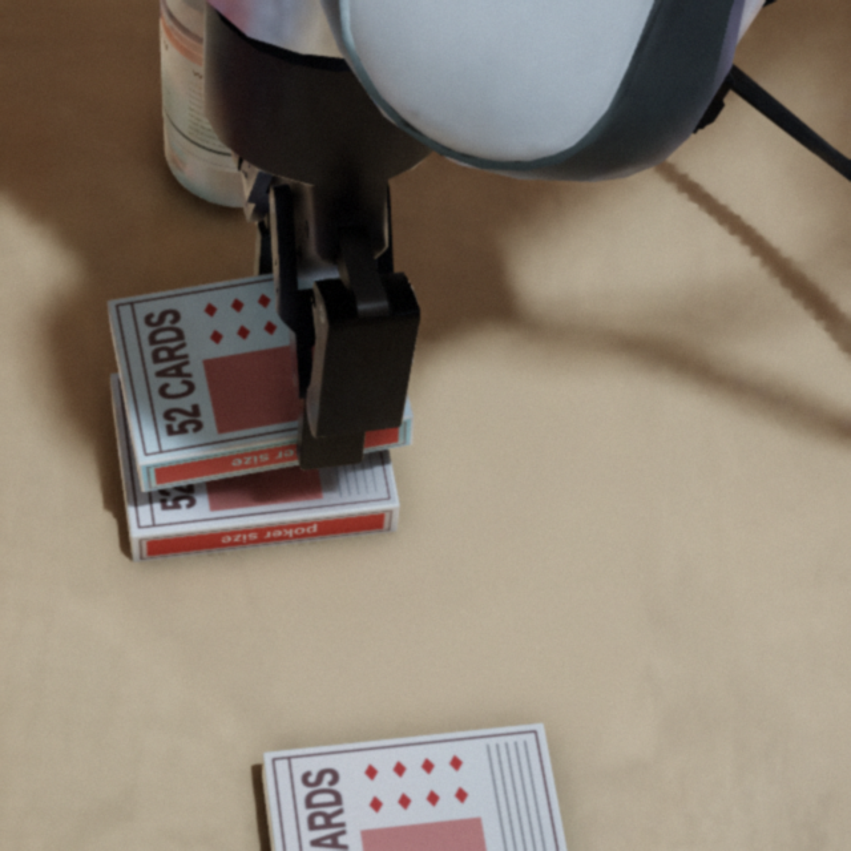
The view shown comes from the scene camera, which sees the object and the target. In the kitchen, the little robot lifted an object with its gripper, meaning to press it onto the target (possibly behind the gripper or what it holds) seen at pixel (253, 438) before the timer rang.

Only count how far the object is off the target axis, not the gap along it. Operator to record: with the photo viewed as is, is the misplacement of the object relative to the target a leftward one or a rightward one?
Rightward

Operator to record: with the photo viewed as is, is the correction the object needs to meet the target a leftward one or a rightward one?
Leftward

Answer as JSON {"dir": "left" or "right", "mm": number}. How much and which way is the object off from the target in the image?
{"dir": "right", "mm": 1.9}

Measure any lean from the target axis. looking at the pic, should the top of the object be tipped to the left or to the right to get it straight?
right

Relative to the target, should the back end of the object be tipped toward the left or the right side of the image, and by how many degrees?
Toward the right side, 2 degrees

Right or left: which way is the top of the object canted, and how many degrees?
Left, 2 degrees

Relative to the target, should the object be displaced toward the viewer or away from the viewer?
Toward the viewer

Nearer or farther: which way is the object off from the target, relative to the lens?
Farther

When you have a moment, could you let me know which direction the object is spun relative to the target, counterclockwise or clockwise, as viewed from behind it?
Counterclockwise

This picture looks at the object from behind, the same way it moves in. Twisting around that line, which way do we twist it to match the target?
Clockwise.

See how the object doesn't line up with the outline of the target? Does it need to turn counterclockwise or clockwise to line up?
clockwise
